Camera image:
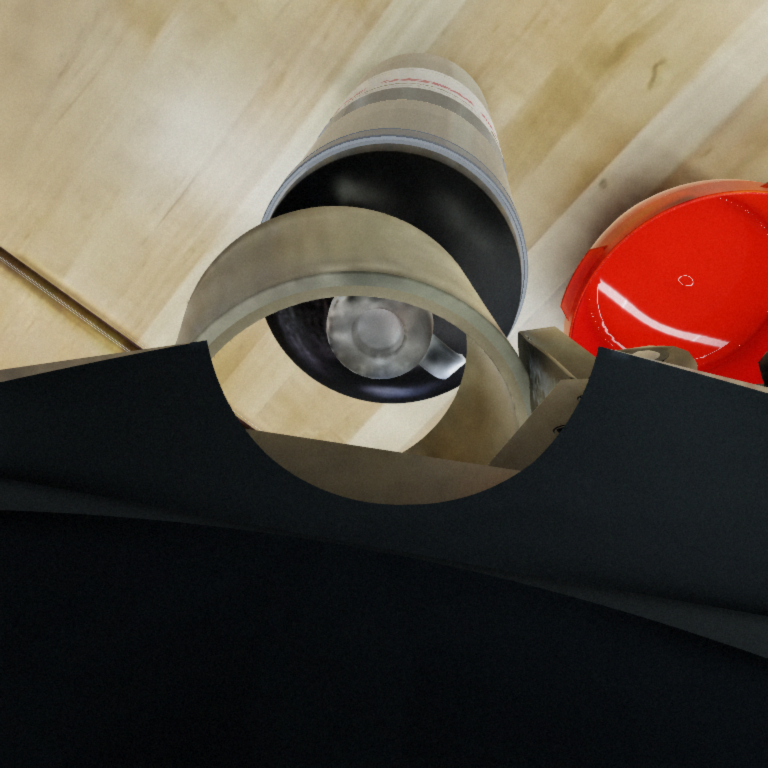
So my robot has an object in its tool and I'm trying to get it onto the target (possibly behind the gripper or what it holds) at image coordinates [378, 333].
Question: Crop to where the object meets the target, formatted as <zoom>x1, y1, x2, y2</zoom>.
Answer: <zoom>220, 120, 630, 530</zoom>
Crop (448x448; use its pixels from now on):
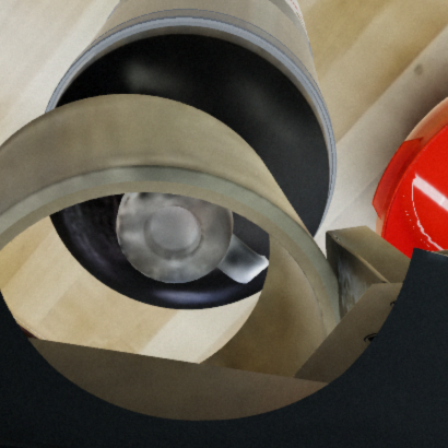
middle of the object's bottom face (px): [125, 257]
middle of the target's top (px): [172, 233]
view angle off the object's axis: 22°
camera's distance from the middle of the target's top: 19.3 cm
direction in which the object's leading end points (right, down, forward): [-0.11, -0.40, 0.91]
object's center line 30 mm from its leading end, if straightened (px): [103, 330]
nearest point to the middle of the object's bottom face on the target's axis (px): [168, 255]
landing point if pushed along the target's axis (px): [132, 235]

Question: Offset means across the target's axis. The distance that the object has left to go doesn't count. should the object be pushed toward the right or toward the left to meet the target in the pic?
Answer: toward the right

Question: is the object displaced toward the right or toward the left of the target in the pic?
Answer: toward the left

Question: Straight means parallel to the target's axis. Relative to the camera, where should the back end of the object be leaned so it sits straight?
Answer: Away from the camera

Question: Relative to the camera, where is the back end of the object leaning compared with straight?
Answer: Toward the camera

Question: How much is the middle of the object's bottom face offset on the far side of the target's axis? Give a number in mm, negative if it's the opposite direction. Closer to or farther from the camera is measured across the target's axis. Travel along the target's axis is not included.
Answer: 2.7

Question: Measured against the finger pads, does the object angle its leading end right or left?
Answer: left

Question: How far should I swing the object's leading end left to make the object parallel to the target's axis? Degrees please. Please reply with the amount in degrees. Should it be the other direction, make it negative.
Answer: -10
